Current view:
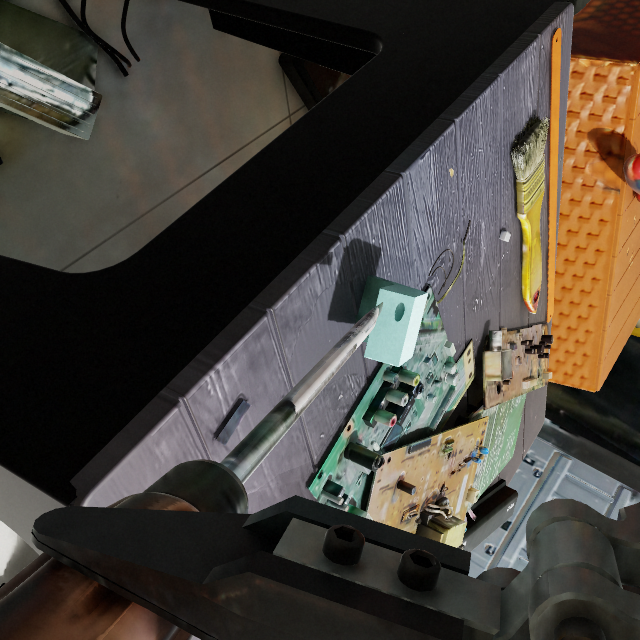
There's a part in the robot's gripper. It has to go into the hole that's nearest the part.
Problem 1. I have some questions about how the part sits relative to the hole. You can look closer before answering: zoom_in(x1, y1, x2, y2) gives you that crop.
zoom_in(330, 260, 430, 360)
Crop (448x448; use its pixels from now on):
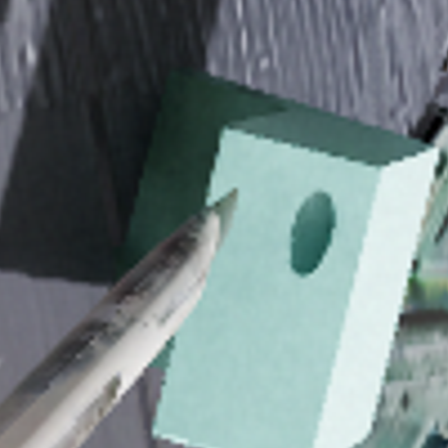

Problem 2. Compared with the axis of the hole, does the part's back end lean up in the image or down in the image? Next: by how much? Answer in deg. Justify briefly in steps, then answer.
Leading end at (230, 213)
50 mm back along its center line: (141, 312)
If it were straight, that would be at (104, 258)
The difference has a component of 53.1 px down in the image
At about 10.72 px/mm, that's 53.1 / 10.72 = 5.0 mm
Its back end leans asin(5.0 / 50) = 6° that way, so its leading end points up in the image
So: Down, 6°

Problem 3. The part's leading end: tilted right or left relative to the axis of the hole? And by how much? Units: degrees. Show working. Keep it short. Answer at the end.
Leading end at (230, 213)
50 mm back along its center line: (141, 312)
If it were straight, that would be at (104, 258)
The difference has a component of 37.0 px right
At about 10.42 px/mm, that's 37.0 / 10.42 = 3.6 mm
Its back end leans asin(3.6 / 50) = 4° that way, so its leading end points left
So: Left, 4°

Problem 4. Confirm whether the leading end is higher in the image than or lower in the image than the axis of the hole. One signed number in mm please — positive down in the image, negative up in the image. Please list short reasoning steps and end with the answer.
Leading end at (230, 213), hole at (311, 233)
Gap along the axis ≈ 10.6 mm
Pushed straight in, it lands at (253, 205)
Its miss has a component of 25.9 px up in the image
Scale that way ≈ 9.08 px/mm
Offset = 25.9 / 9.08 = 2.9 mm
So: -2.9
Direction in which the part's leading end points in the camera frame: [0.24, -0.20, 0.95]
